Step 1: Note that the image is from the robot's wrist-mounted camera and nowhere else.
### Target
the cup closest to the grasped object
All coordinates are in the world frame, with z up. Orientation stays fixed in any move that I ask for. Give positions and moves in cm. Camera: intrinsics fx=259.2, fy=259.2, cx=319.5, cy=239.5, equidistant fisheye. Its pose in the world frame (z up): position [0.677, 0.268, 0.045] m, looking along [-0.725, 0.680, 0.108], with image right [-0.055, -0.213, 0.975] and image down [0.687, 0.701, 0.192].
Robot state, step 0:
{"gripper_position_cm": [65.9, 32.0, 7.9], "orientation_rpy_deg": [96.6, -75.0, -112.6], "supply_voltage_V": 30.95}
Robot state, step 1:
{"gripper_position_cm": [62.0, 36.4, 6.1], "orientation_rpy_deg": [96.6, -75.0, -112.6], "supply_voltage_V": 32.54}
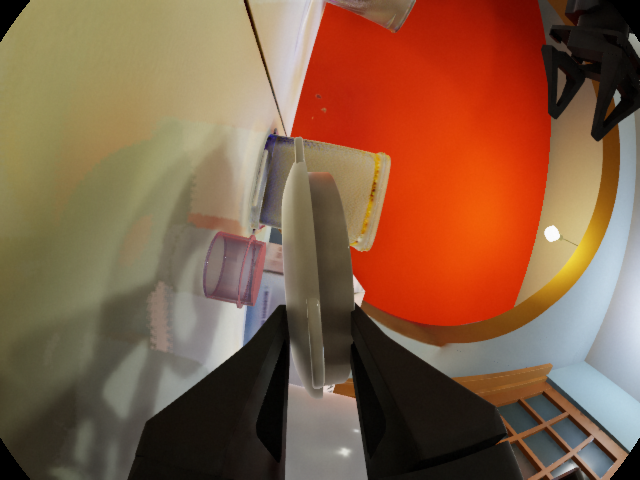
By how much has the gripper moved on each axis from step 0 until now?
[-3.9, 4.4, -1.8]
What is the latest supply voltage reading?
32.54 V
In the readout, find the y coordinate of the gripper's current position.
36.4
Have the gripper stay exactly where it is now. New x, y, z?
[62.0, 36.4, 6.1]
